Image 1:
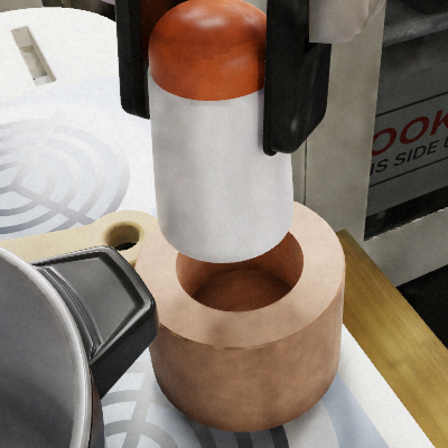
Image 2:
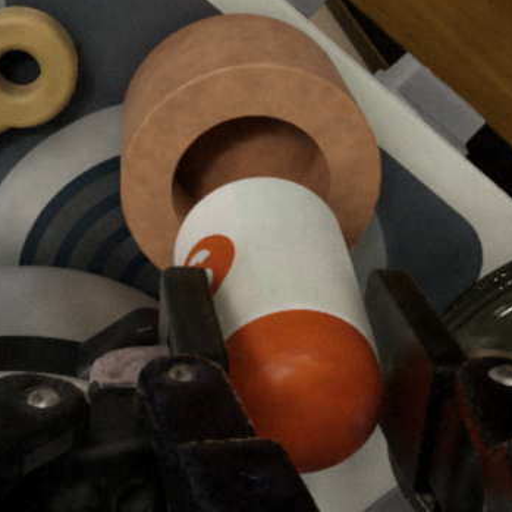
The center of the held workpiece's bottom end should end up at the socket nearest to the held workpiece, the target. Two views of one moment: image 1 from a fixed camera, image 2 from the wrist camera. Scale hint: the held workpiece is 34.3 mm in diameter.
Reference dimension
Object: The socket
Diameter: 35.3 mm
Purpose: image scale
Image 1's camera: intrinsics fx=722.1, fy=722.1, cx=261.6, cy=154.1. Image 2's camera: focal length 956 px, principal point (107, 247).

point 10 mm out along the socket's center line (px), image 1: (237, 235)
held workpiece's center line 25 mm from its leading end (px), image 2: (274, 314)

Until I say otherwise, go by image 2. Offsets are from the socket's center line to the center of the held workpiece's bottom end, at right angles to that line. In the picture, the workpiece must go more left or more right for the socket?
More right

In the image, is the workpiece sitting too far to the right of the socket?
No
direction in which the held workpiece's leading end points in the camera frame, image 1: [0.02, 0.78, 0.62]
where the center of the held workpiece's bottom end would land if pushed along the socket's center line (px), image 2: (245, 205)
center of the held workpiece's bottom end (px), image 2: (256, 248)
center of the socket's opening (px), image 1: (239, 260)
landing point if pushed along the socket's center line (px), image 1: (230, 270)

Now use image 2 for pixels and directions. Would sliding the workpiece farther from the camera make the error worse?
Yes

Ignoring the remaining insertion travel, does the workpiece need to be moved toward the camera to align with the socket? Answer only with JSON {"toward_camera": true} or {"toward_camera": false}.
{"toward_camera": true}
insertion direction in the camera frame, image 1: [0.03, 0.78, 0.63]

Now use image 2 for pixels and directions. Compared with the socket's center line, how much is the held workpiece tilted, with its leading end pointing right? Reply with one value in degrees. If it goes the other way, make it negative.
-1

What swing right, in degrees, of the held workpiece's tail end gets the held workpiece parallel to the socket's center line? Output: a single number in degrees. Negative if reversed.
-1
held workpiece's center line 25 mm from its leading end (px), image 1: (220, 139)
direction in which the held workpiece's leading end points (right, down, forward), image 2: [0.01, -0.48, 0.88]
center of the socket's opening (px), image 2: (250, 189)
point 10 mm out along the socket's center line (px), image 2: (255, 210)
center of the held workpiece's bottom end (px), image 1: (226, 217)

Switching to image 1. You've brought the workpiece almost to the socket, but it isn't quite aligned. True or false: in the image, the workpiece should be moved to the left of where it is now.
False

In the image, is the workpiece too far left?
Yes

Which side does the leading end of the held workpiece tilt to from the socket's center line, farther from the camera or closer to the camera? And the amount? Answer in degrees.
0°
